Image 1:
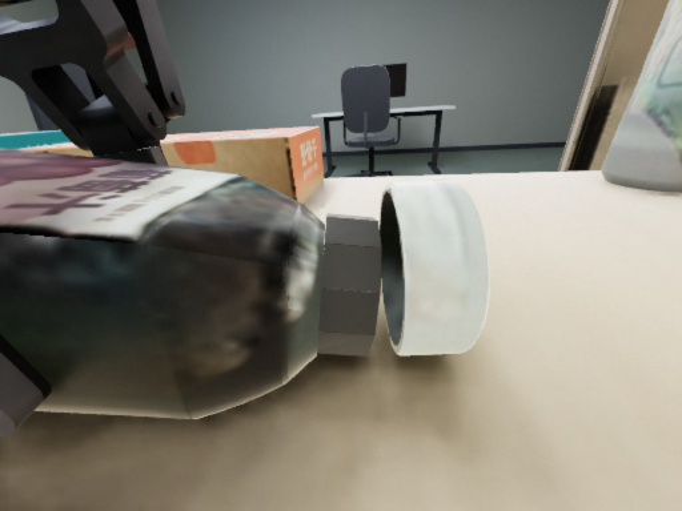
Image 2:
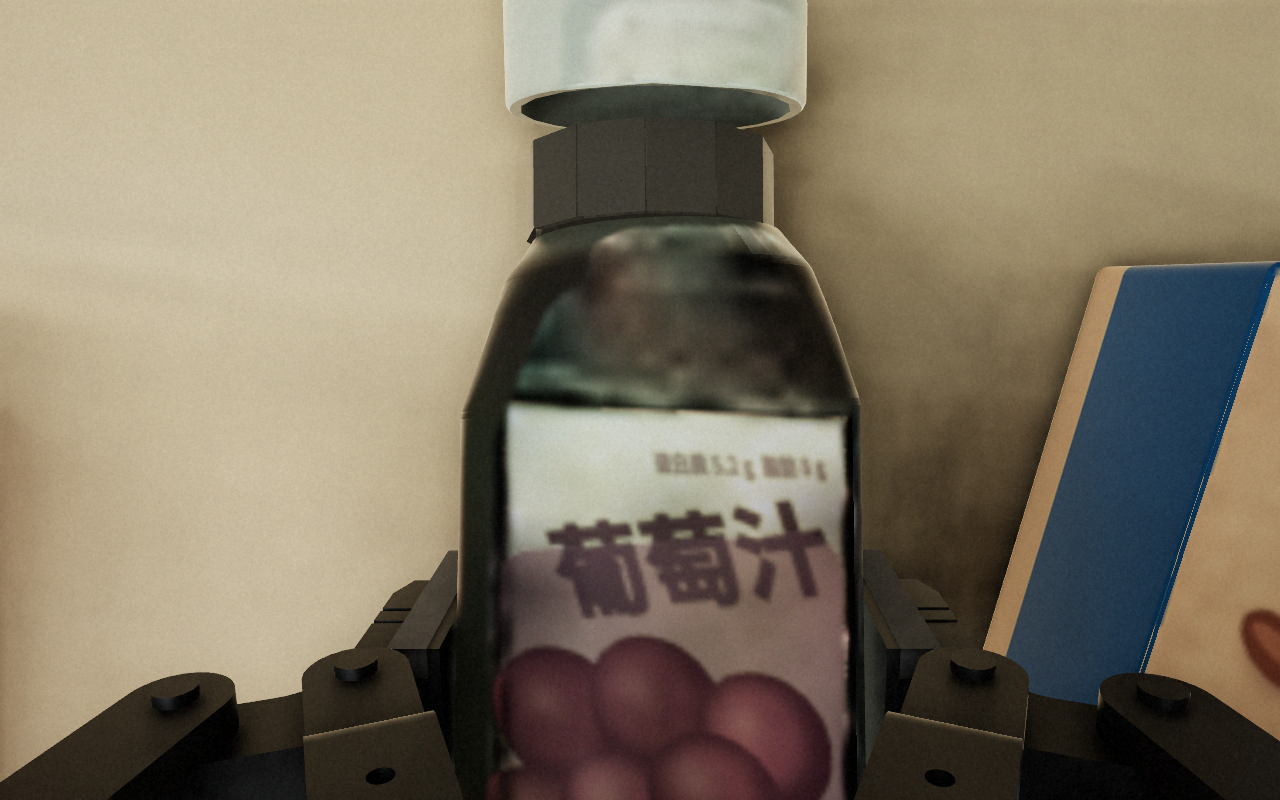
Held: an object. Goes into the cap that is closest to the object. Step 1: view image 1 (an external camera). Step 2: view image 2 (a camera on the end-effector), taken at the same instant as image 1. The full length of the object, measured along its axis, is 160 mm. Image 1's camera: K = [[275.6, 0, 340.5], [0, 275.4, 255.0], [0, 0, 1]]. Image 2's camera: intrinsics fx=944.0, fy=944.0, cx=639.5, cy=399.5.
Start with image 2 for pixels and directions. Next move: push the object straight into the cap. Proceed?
No. Swing the object's rear end 9° away from the camera, pivoting on its leading end. Move the object 0.8 mm right and 5.9 mm towards the camera. Then slide it straight in.
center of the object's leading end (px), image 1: (367, 285)
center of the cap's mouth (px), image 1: (389, 267)
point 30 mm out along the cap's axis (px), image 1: (274, 272)
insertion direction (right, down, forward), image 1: [1.00, -0.05, -0.04]
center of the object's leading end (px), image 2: (649, 156)
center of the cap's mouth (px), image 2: (655, 111)
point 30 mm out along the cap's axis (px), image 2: (653, 319)
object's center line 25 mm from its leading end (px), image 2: (651, 320)
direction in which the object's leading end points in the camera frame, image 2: [-0.01, -1.00, 0.03]
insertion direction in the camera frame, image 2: [0.00, -0.99, -0.13]
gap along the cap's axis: 5.5 mm
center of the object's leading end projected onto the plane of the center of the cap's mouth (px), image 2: (649, 118)
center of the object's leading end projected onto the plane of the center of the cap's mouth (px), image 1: (388, 284)
